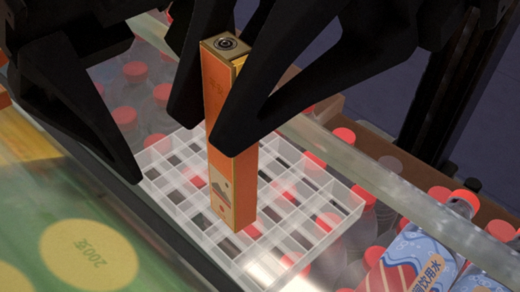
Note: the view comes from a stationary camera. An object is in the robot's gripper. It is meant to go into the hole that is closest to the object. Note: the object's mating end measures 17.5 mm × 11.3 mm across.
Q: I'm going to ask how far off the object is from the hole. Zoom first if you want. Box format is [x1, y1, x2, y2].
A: [140, 100, 330, 290]
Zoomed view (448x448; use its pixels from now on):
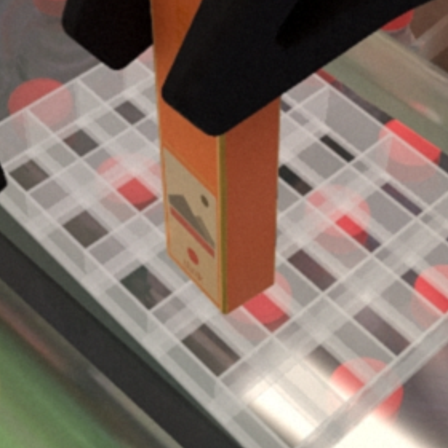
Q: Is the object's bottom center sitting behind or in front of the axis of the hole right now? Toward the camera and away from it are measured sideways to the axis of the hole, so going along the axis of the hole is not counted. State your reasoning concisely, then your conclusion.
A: Bottom at x=220, y=269, hole at x=210, y=323
Gap along the axis ≈ 20.1 mm
Pushed straight in, it lands at x=217, y=331
Its miss has a component of 7.3 px toward the viewer
Scale that way ≈ 4.55 px/mm
Offset = 7.3 / 4.55 = 1.6 mm
Answer: In front
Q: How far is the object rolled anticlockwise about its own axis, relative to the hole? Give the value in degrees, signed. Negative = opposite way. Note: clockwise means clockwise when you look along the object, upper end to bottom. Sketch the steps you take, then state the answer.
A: Across its bottom, its midline runs from x=194, y=285 to x=245, y=254
Matched to the hole, that would run from x=196, y=287 to x=243, y=252
So it's rolled about 6° clockwise
Answer: -6
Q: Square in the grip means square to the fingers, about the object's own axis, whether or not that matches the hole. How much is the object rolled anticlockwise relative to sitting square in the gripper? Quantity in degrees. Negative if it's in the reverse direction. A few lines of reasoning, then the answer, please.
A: Across its bottom, its midline runs from x=194, y=285 to x=245, y=254
Square in the fingers, that would run from x=197, y=288 to x=242, y=251
So it's rolled about 8° clockwise
Answer: -8
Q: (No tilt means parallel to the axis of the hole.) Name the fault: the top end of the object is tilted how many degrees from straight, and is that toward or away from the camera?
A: 3 degrees away from the camera
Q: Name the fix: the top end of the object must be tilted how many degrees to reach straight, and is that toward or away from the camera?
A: 3 degrees toward the camera
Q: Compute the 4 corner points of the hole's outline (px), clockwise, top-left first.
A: x=152, y=313, x=202, y=275, x=268, y=333, x=218, y=375
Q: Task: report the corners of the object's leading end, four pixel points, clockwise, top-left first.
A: x=165, y=254, x=216, y=224, x=276, y=285, x=224, y=318
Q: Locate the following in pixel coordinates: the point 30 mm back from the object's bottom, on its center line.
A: x=218, y=152
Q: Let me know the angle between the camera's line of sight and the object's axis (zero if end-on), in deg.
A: 38 deg
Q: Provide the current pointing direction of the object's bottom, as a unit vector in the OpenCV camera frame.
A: [-0.03, 0.72, 0.70]
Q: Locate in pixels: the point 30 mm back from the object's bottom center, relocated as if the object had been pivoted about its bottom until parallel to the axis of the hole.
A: x=225, y=159
